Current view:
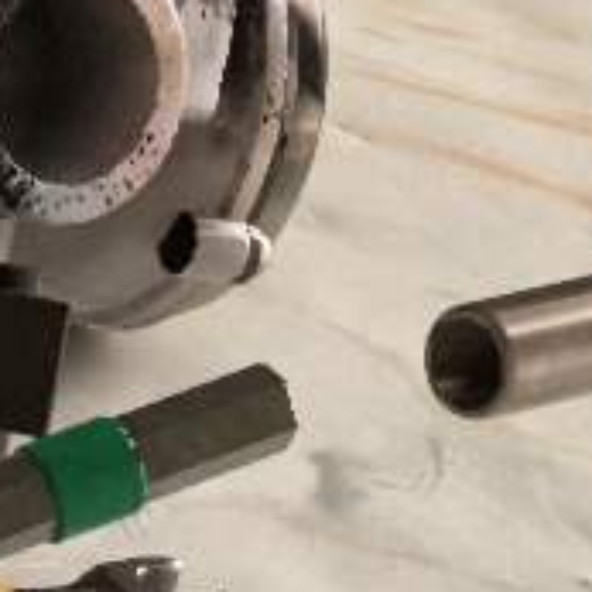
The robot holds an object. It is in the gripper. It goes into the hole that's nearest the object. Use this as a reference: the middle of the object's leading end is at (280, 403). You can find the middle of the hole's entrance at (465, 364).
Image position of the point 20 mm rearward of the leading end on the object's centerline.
(108, 468)
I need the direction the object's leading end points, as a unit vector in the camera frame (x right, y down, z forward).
[0.84, -0.33, 0.43]
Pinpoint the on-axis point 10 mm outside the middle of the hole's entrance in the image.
(402, 379)
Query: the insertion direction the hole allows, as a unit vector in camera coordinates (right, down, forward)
[0.66, -0.17, 0.73]
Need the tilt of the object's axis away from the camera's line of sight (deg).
64.7
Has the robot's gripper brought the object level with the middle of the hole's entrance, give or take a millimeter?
No
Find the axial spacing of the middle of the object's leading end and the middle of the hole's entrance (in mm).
31.5
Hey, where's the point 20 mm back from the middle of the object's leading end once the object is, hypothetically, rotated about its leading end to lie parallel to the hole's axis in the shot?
(142, 436)
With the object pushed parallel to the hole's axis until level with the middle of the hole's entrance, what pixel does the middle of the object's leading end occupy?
(485, 354)
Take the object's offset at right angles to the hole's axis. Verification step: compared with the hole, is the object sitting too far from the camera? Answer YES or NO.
NO
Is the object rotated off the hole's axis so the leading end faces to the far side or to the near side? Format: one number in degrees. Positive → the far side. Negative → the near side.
-20.9
